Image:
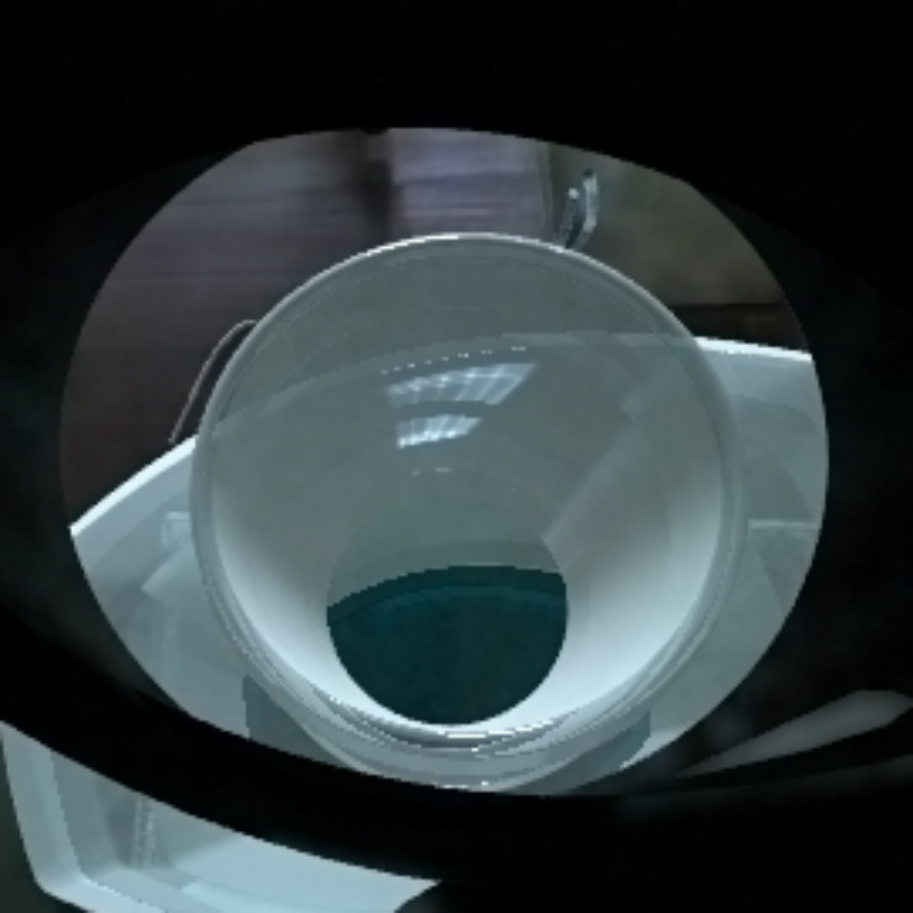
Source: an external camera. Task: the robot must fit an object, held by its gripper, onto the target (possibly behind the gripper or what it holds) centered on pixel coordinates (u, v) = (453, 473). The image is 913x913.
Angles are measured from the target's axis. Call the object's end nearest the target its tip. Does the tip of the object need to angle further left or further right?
Further right
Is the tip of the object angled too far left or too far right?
Too far left
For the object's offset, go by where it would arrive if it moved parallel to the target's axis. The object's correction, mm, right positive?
2 mm
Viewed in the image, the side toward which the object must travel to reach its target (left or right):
Right
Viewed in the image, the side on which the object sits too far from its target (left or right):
Left
